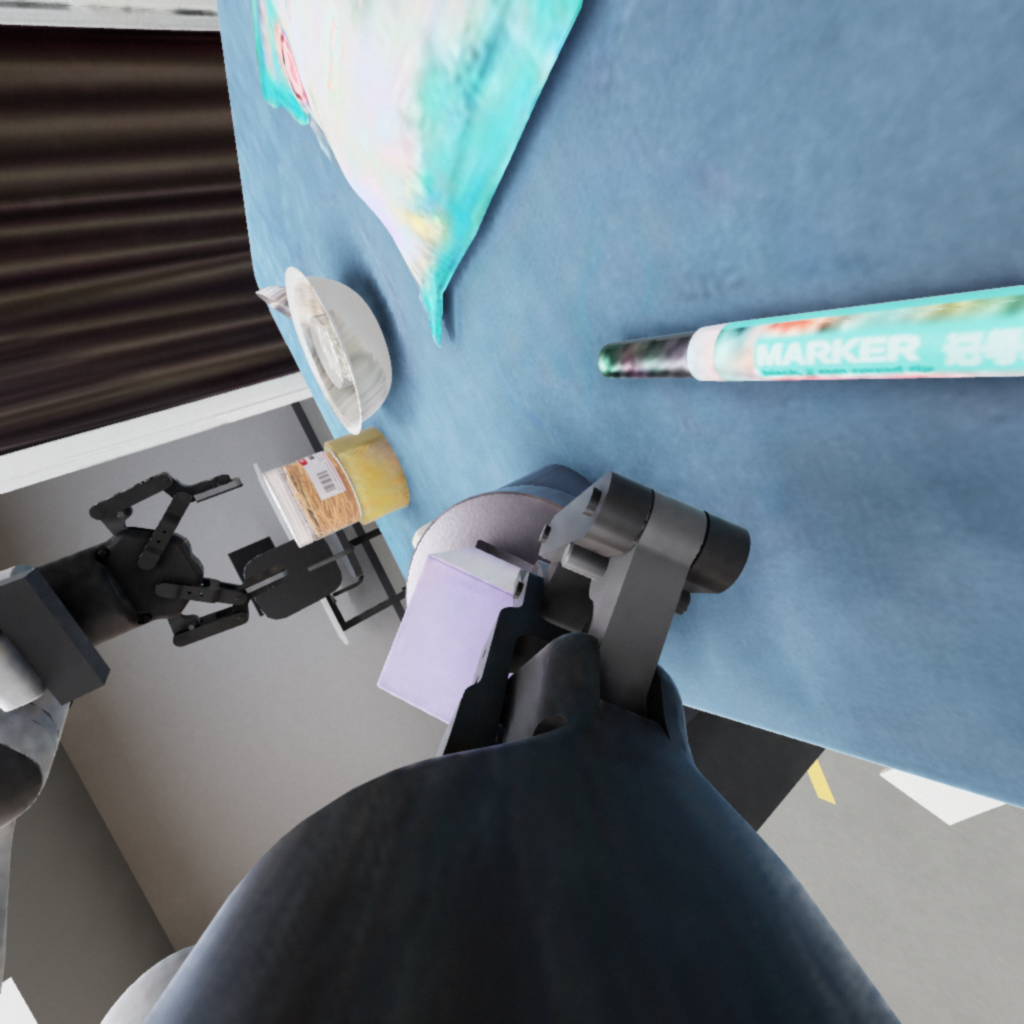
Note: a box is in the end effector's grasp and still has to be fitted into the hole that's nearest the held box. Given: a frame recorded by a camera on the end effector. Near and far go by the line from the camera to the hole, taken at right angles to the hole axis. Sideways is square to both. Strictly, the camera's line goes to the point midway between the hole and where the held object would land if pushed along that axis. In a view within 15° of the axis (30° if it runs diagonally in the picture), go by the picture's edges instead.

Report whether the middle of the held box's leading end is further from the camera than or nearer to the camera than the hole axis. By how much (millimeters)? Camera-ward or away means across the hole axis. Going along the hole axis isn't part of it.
0.6 mm further

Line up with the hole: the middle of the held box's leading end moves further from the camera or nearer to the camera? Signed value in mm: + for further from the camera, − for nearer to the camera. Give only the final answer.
-0.6

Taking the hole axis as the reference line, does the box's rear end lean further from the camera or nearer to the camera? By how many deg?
13° nearer
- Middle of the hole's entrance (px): [509, 613]
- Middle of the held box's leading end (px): [500, 622]
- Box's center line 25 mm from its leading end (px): [484, 635]
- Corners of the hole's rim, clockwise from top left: [478, 538], [581, 588], [540, 688], [445, 635]
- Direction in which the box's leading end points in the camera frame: [0.23, 0.02, 0.97]
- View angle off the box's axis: 19°
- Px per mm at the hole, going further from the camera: 1.9
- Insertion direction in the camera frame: [0.37, -0.14, 0.92]
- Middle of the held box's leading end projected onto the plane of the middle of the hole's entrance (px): [508, 614]
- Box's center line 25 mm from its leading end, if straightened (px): [475, 644]
